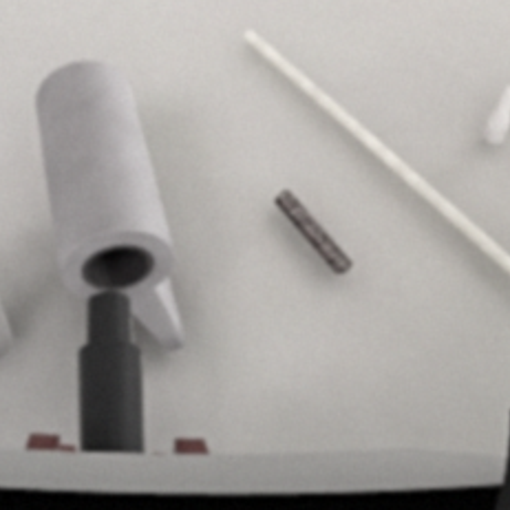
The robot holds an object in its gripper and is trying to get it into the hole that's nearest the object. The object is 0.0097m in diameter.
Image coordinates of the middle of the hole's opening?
[118, 268]

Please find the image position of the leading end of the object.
[108, 303]

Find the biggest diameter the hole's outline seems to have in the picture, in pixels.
63 px

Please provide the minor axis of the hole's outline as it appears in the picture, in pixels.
38 px

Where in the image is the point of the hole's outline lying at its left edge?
[87, 274]

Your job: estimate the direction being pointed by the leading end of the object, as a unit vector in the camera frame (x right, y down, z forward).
[-0.08, -0.69, 0.72]

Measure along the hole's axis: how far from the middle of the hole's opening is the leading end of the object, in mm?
10.3 mm

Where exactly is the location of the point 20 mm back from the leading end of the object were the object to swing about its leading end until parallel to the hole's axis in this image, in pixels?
[133, 416]

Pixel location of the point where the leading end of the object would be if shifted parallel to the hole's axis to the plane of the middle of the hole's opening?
[98, 251]

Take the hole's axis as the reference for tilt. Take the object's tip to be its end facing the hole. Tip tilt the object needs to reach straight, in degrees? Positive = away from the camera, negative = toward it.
+3.9°

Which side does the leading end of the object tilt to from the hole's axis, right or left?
Right

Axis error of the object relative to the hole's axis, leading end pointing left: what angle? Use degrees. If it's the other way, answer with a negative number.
-9.2

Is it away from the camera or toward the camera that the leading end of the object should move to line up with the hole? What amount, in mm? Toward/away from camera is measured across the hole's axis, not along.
Away, 5.4 mm

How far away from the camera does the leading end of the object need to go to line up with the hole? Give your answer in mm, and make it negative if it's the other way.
5.4
